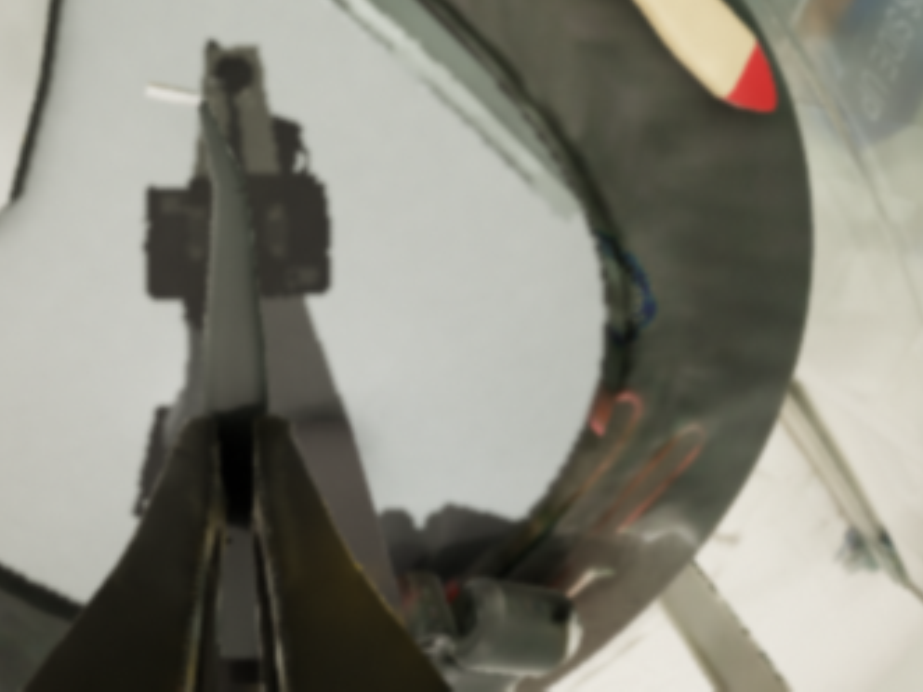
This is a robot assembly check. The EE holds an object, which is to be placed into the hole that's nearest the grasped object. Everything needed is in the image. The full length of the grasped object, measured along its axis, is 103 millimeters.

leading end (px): (240, 653)
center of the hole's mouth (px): (262, 671)
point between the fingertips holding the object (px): (236, 441)
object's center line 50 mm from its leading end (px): (234, 444)
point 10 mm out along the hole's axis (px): (263, 640)
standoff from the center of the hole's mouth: 6 mm
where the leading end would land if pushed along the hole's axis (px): (240, 672)
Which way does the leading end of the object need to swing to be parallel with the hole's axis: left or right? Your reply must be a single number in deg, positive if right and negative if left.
-1
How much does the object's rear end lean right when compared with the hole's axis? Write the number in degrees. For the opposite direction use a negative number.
-1
